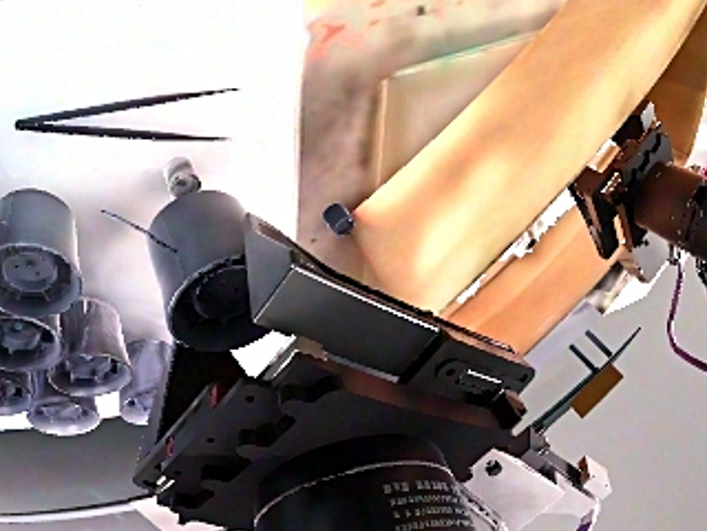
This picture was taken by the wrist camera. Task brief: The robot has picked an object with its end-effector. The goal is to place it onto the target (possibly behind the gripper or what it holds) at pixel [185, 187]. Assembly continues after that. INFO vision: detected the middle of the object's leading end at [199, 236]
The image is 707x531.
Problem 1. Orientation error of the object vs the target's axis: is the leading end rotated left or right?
left

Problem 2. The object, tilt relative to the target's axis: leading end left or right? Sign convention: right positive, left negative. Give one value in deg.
-3.5

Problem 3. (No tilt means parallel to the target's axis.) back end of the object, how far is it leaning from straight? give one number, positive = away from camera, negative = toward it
-2.8°

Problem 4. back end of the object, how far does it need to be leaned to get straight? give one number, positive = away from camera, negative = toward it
+2.8°

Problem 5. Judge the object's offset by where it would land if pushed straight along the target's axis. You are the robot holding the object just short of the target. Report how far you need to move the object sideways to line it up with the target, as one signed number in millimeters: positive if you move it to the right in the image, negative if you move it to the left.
+2.3 mm

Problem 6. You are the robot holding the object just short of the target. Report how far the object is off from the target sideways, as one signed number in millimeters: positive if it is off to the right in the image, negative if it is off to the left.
-2.3 mm

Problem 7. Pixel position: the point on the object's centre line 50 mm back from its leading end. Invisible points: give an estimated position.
[236, 307]

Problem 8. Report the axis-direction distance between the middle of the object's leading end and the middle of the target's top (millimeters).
39.9 mm

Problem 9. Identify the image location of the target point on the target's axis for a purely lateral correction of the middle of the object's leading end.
[203, 234]

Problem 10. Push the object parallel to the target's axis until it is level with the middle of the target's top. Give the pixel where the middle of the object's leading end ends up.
[181, 189]

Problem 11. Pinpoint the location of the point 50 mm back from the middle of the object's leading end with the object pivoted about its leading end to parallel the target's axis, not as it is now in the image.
[230, 313]
